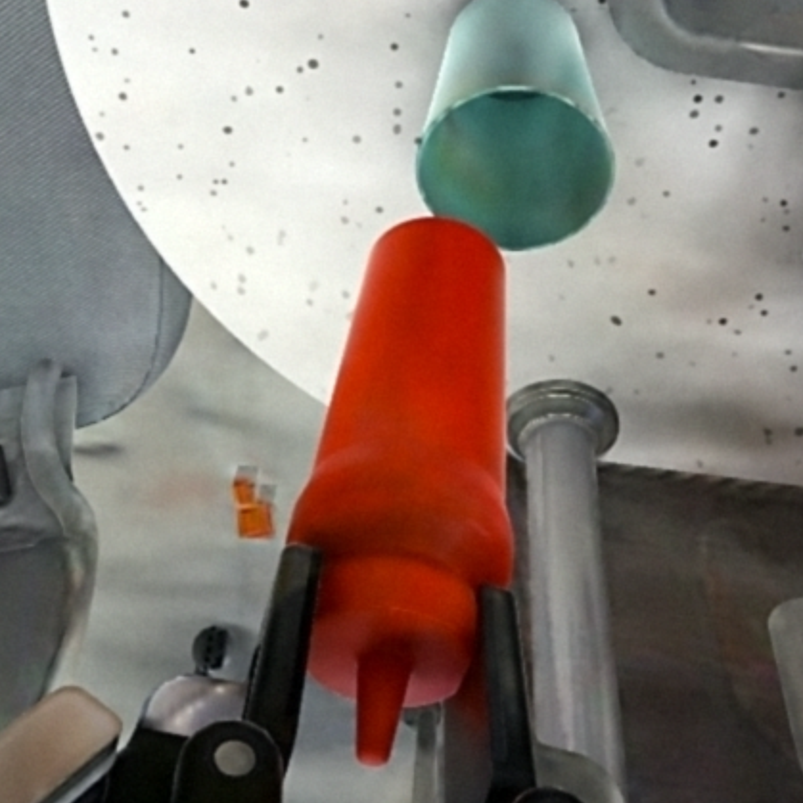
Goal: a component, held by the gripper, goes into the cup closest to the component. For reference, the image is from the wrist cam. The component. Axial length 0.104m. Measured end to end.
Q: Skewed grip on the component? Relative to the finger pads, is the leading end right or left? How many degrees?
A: right, 0.2 deg
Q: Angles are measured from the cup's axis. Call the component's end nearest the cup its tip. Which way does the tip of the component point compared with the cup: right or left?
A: Right
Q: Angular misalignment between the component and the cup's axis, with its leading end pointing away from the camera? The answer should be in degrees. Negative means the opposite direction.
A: -0.9
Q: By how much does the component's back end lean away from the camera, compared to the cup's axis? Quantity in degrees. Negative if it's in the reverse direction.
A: 0.9
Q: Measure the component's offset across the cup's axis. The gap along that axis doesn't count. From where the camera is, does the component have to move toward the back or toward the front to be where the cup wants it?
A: front
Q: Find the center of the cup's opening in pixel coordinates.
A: (514, 172)
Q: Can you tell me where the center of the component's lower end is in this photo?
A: (436, 268)
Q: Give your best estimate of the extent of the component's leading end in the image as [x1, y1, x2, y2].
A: [368, 213, 506, 319]
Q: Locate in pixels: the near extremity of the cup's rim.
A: (519, 90)
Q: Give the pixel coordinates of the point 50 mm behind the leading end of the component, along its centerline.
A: (413, 447)
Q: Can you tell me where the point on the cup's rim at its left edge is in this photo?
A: (419, 169)
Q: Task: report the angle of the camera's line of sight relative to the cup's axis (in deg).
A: 34.4 deg
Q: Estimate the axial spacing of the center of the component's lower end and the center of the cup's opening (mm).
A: 26.3 mm
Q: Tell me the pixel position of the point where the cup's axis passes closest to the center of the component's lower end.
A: (515, 240)
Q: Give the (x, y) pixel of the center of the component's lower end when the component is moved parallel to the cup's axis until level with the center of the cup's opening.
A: (443, 199)
